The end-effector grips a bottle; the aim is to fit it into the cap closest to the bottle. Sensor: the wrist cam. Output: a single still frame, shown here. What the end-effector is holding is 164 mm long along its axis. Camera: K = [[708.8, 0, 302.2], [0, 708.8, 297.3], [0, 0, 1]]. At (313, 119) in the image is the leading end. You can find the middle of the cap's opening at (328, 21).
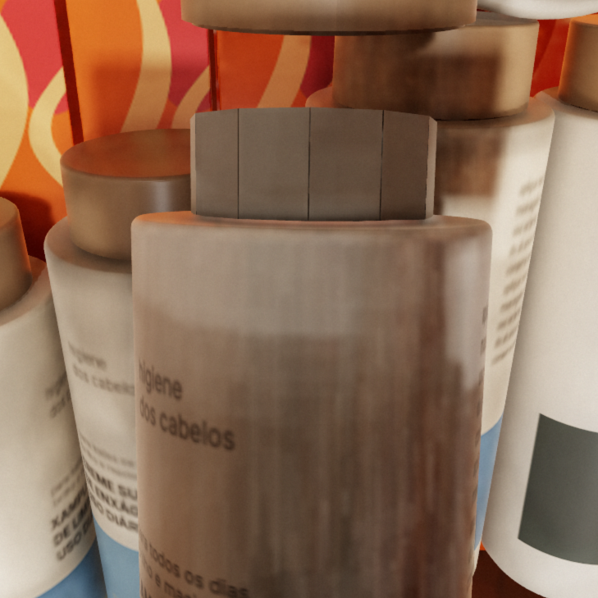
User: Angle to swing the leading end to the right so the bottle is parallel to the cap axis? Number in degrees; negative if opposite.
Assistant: 0
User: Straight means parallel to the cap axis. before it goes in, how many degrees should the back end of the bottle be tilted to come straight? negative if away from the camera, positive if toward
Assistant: -16°
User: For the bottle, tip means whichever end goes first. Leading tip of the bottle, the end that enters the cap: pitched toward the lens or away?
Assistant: Away
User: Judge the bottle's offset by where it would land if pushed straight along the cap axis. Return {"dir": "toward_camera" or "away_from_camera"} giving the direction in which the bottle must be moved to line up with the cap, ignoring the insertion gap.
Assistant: {"dir": "away_from_camera"}
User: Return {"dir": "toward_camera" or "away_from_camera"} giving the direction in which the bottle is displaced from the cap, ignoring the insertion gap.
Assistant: {"dir": "toward_camera"}
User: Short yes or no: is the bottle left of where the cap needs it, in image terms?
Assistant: Yes
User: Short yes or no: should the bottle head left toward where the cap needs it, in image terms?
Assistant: No
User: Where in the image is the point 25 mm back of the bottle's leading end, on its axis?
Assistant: (310, 273)
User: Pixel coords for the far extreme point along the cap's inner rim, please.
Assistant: (327, 12)
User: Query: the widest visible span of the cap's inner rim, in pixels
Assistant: 260 px
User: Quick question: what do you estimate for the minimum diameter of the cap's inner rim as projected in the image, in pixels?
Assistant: 23 px
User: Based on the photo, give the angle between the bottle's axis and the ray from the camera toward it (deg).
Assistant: 85°
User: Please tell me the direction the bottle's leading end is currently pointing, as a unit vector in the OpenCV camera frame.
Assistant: [0.02, -0.99, -0.16]
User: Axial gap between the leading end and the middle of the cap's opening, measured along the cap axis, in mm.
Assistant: 14.4 mm
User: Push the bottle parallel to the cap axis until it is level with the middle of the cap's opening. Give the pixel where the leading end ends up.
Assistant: (314, 24)
